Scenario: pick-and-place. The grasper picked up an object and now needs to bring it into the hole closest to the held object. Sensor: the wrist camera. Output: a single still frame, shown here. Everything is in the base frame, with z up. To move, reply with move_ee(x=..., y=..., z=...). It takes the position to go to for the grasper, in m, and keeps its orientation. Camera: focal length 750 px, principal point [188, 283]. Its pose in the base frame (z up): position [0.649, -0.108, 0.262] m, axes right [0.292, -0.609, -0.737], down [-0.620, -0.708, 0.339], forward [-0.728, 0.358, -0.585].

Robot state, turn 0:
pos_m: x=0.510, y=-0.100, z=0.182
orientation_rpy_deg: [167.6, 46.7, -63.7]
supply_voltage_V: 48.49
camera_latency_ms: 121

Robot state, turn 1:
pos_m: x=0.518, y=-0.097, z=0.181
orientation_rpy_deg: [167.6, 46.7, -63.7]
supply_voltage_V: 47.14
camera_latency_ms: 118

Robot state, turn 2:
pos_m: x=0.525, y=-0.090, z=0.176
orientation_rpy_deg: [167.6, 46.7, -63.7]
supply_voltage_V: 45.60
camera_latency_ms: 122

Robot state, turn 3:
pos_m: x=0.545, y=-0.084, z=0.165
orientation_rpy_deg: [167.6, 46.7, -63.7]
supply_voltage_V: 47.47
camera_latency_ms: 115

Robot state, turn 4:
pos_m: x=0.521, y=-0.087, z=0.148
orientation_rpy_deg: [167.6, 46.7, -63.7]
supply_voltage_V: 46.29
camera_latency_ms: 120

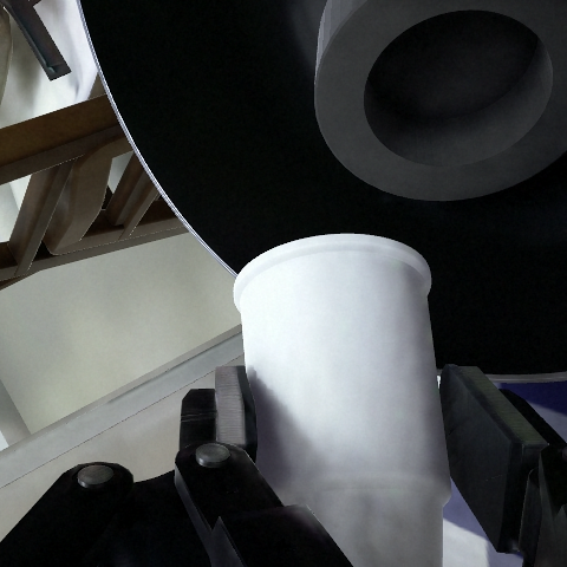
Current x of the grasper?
0.521 m
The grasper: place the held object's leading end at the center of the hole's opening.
move_ee(x=0.540, y=-0.061, z=0.077)
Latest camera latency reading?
120 ms
